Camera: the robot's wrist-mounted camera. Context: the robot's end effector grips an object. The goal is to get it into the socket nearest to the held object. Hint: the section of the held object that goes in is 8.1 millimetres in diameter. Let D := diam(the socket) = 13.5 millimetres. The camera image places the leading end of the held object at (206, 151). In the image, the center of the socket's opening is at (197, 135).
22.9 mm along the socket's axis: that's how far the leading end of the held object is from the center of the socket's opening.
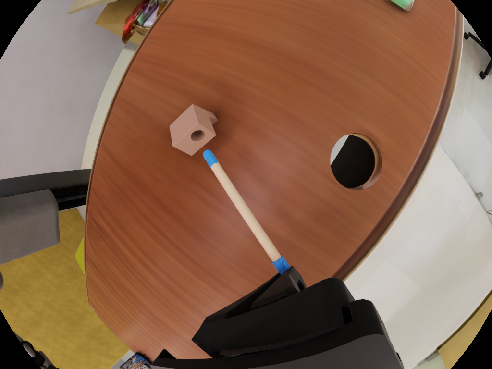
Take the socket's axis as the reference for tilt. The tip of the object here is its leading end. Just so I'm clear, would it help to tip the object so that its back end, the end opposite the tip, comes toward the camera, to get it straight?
Yes
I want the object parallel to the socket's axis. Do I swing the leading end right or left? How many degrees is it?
13° right
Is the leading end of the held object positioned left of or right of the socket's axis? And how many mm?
3 mm right
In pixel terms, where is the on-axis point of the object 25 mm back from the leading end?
(221, 175)
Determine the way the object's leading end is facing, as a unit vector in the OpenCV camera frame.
[-0.55, -0.81, 0.18]
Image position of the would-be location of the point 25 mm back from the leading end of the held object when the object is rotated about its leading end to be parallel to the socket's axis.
(214, 175)
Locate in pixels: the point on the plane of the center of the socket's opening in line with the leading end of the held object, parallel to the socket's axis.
(200, 134)
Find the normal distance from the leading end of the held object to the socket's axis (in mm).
3
